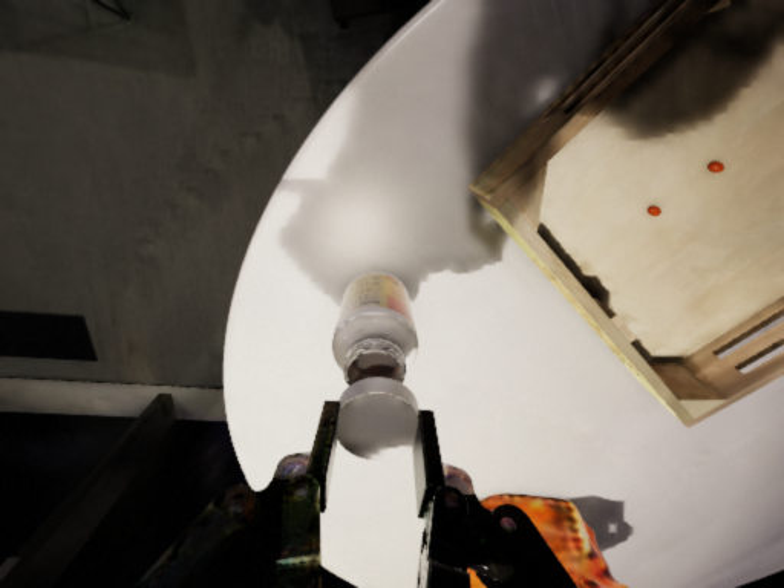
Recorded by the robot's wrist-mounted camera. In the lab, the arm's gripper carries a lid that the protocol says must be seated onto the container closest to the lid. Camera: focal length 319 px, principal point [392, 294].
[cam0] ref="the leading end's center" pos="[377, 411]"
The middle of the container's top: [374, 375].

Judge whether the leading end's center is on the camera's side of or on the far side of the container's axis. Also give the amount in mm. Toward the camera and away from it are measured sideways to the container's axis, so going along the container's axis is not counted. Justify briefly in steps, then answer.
Leading end at [377, 411], container at [374, 375]
Gap along the axis ≈ 30.4 mm
Pushed straight on, it lands at [378, 370]
Its miss has a component of 4.9 px towards the camera
Scale that way ≈ 1.38 px/mm
Offset = 4.9 / 1.38 = 3.6 mm
Answer: 3.6 mm to the camera's side
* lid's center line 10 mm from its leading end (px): [377, 426]
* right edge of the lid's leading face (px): [418, 411]
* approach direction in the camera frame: [-0.03, -0.43, 0.90]
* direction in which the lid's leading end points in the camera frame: [-0.02, -0.36, 0.93]
